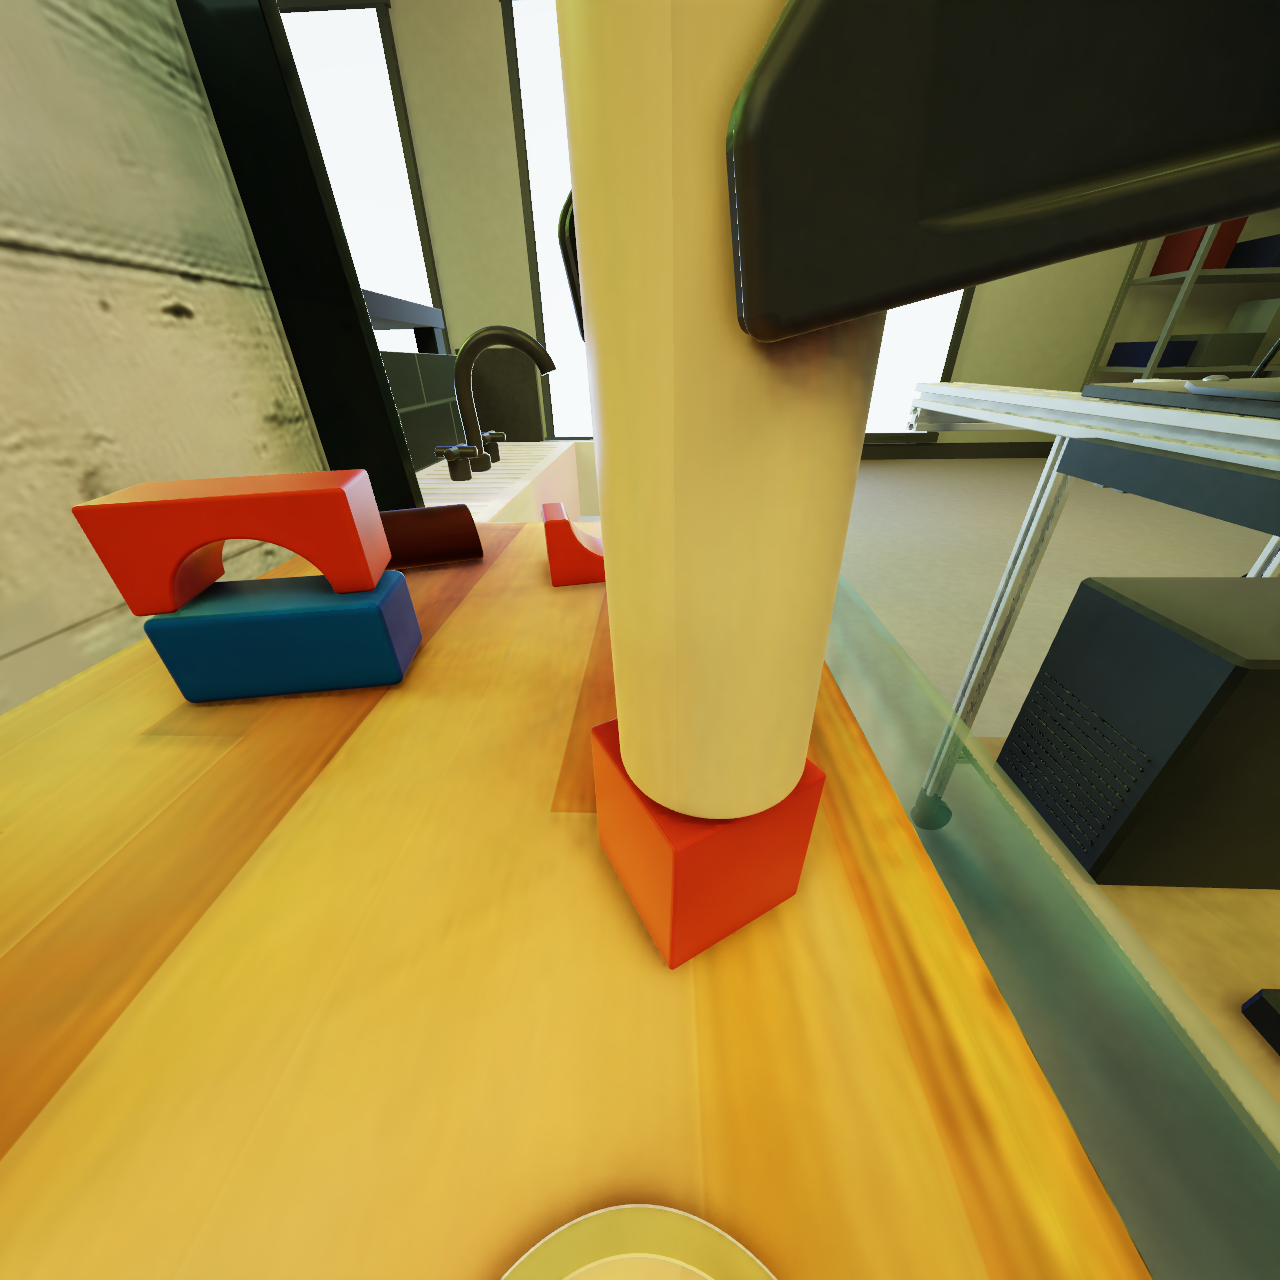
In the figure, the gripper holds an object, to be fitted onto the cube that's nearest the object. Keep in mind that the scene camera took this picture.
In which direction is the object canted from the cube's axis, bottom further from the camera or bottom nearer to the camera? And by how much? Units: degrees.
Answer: further, 1.1°
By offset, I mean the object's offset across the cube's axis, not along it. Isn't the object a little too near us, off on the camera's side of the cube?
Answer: Yes
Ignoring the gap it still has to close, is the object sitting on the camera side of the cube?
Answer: Yes
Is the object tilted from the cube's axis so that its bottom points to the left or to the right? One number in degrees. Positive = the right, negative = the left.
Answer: 1.3
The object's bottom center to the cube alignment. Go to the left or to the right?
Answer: left
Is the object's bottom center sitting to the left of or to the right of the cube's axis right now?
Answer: right
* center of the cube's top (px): (701, 748)
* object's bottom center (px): (710, 747)
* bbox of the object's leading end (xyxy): [621, 692, 803, 822]
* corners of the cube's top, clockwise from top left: (588, 726), (718, 680), (830, 773), (675, 851)
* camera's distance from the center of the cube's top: 8.3 cm
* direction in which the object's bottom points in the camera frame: [0.04, 0.86, 0.52]
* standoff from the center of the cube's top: 2.0 mm
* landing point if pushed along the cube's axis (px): (709, 756)
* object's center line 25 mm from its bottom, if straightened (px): (720, 607)
